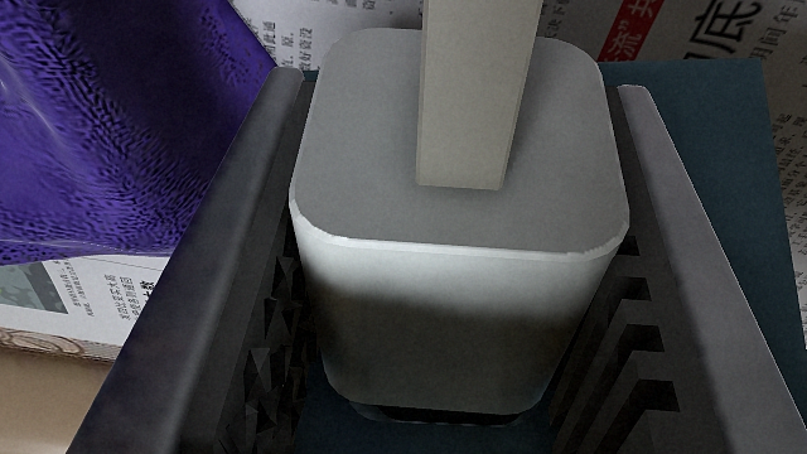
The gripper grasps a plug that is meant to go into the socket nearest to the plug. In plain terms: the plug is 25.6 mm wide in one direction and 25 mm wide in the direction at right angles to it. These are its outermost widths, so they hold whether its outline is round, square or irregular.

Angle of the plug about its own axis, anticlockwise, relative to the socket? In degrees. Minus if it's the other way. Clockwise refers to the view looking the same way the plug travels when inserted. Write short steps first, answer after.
Across its leading end, its midline runs from [334, 300] to [541, 315]
Matched to the socket, that would run from [334, 301] to [541, 314]
So it's rolled about 1° clockwise
Answer: -1
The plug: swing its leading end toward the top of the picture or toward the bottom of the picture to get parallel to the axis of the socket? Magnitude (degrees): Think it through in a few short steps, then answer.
Leading end at [437, 307]
30 mm back along its center line: [460, 120]
If it were straight, that would be at [411, 235]
The difference has a component of 122.2 px toward the top of the picture
At about 12.04 px/mm, that's 122.2 / 12.04 = 10.1 mm
Its rear end leans asin(10.1 / 30) = 20° that way, so its leading end points toward the bottom of the picture
Answer: up, 20°
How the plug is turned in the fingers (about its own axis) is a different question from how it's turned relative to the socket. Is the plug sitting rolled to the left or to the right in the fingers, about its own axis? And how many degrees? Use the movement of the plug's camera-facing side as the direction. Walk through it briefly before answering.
Across its leading end, its midline runs from [334, 300] to [541, 315]
Square in the fingers, that would run from [335, 299] to [541, 315]
So it's rolled about 0°
Answer: 0°
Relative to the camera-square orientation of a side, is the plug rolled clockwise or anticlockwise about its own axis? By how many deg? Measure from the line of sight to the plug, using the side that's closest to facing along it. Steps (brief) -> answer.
Across its leading end, its midline runs from [334, 300] to [541, 315]
Square to the camera, that would run from [336, 294] to [542, 321]
So it's rolled about 4° anticlockwise
Answer: anticlockwise, 4°
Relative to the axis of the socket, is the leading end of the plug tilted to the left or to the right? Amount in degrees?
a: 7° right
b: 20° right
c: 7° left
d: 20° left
c
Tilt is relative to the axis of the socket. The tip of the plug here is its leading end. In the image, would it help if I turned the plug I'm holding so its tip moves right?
Yes
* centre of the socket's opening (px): [442, 320]
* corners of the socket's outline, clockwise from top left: [354, 225], [538, 226], [543, 429], [340, 419]
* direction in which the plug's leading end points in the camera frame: [-0.01, 0.61, 0.79]
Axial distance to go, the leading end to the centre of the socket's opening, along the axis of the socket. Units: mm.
Can't tell exactly from nearly end-on: probably 6 to 17 mm. A side view would settle it.
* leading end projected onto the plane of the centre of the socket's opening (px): [442, 319]
